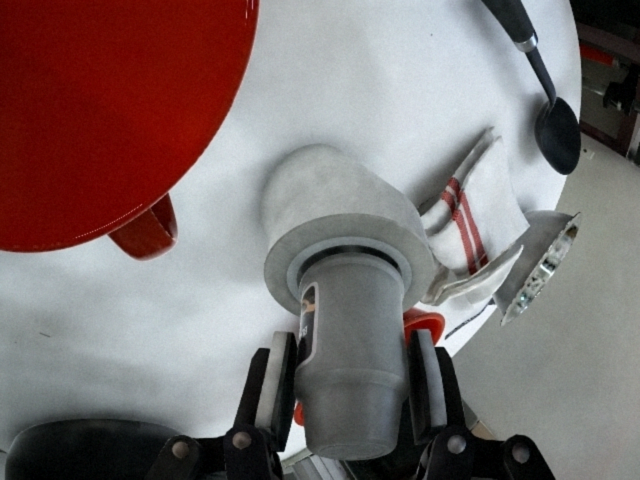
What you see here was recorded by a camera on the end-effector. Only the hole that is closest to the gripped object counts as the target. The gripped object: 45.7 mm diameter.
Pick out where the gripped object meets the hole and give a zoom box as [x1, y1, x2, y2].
[120, 90, 510, 480]
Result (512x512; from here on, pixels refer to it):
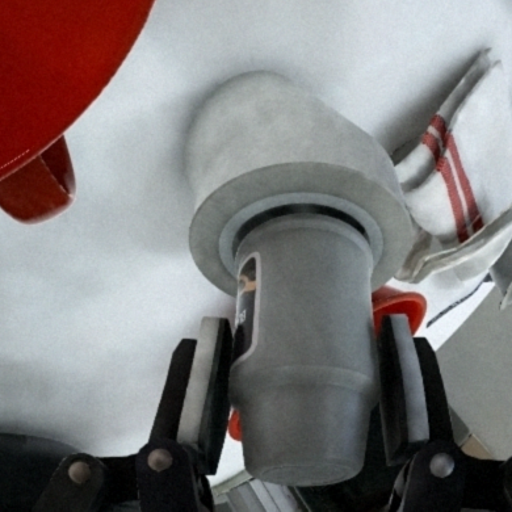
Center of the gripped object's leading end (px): (303, 263)
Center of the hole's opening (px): (301, 253)
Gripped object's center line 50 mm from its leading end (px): (306, 400)
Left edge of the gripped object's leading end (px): (236, 265)
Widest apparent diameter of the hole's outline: 138 px
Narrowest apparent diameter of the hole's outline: 89 px
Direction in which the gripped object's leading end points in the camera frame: [0.05, -0.59, 0.80]
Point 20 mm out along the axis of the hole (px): (302, 303)
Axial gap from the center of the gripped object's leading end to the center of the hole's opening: 2.2 mm

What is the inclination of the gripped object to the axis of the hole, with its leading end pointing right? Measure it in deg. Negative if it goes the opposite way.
0

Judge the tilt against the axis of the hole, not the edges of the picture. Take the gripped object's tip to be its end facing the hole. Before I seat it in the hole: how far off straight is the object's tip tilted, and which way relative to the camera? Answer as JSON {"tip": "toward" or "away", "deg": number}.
{"tip": "away", "deg": 6}

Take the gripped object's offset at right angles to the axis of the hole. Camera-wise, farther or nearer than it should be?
Farther

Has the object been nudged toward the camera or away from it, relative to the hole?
Away from it
